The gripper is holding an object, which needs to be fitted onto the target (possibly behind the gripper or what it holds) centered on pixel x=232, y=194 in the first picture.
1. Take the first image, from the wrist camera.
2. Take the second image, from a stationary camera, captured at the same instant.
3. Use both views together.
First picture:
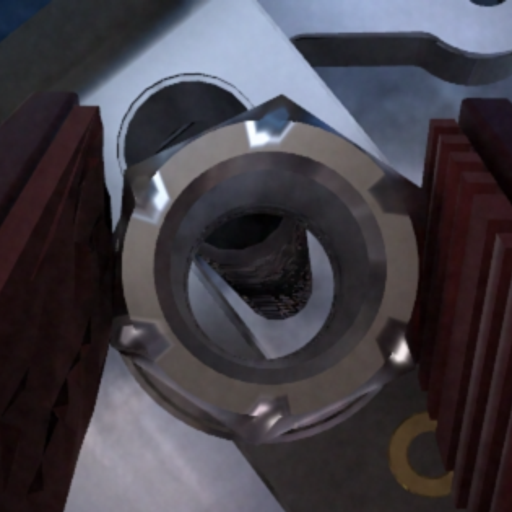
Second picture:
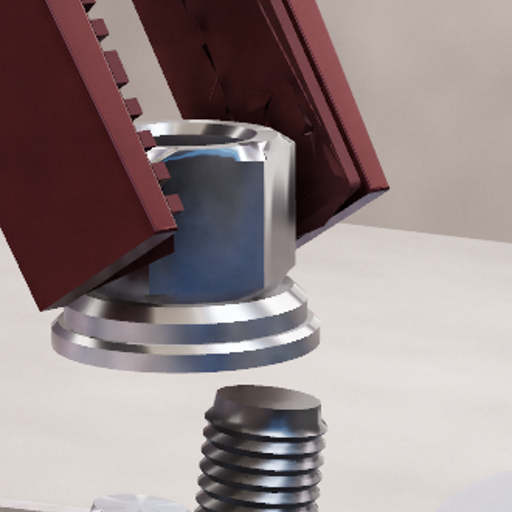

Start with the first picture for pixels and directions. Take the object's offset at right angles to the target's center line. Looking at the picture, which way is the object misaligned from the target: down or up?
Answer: Down
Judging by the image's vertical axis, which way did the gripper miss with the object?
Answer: Down
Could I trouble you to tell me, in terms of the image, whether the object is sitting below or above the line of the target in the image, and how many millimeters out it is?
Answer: Below, 10.9 mm
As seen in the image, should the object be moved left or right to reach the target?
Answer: Left
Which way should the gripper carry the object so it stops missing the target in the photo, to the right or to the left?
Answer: It should carry it to the left.
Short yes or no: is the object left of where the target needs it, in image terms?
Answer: No
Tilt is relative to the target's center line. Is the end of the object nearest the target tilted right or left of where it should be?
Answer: left
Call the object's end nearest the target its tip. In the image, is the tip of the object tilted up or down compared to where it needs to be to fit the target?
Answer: up
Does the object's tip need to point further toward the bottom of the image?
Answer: Yes
